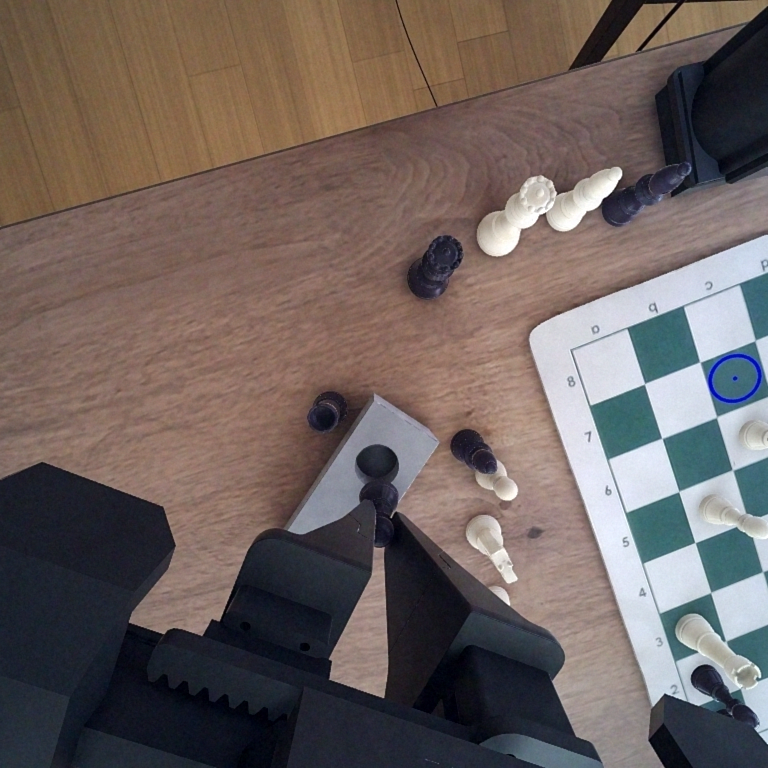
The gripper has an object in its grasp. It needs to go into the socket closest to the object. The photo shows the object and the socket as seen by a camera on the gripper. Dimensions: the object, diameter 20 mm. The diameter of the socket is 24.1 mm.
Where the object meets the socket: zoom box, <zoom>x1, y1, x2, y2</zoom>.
<zoom>320, 370, 490, 540</zoom>
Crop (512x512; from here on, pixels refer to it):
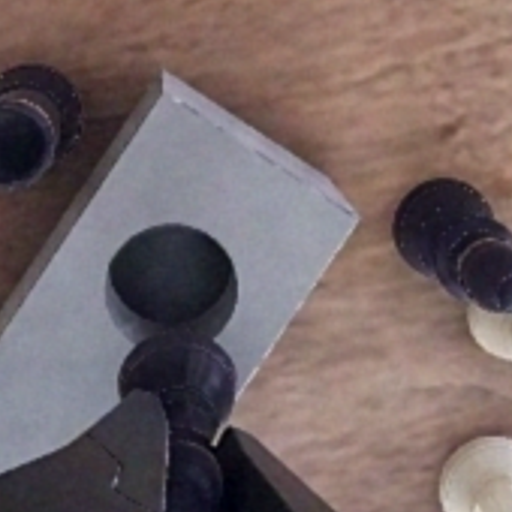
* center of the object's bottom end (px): (177, 383)
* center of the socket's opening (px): (171, 289)
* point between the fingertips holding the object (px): (189, 432)
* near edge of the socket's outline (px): (168, 223)
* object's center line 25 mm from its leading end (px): (179, 484)
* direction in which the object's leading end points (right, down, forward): [-0.02, -0.24, 0.97]
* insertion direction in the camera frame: [-0.04, -0.08, 1.00]
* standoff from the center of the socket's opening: 15 mm
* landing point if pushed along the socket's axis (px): (175, 349)
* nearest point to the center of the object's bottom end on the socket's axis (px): (172, 319)

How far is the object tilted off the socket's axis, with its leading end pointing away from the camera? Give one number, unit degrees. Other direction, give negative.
-9

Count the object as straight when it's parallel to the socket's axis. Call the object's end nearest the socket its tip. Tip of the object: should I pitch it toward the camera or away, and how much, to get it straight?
Away, 9°

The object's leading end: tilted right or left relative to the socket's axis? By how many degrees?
right, 1°

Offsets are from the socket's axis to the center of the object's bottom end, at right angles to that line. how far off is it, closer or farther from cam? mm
farther, 11 mm
